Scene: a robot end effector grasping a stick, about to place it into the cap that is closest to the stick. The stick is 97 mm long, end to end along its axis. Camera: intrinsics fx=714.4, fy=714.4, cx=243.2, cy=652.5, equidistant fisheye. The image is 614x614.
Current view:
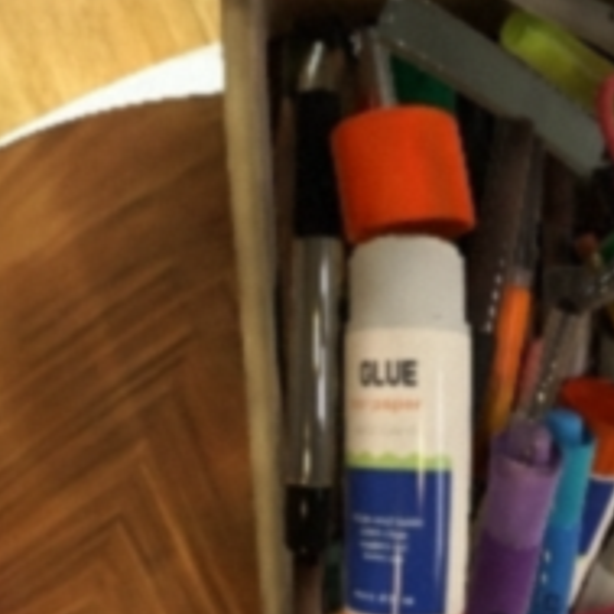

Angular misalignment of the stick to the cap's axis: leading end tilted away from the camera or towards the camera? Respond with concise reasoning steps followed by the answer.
If it were straight, the stick would be seen about 79° from end-on
It's seen about 74° from end-on
Its rear end leans 79 - 74 = 5° towards the camera, so its leading end points away from the camera
Answer: away

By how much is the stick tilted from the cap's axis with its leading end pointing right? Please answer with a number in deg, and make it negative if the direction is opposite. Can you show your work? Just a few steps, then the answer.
Leading end at (405, 247)
50 mm back along its center line: (411, 476)
If it were straight, that would be at (437, 473)
The difference has a component of 25.7 px left
At about 4.61 px/mm, that's 25.7 / 4.61 = 5.6 mm
Its rear end leans asin(5.6 / 50) = 6° that way, so its leading end points right
Answer: 6

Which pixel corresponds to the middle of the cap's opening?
(411, 233)

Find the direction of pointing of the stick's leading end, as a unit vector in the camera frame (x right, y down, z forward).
[-0.03, -0.96, -0.27]

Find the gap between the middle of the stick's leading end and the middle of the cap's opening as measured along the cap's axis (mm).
3.1

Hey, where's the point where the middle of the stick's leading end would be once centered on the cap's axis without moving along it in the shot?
(414, 246)

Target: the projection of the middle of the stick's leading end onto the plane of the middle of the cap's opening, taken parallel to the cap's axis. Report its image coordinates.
(402, 234)
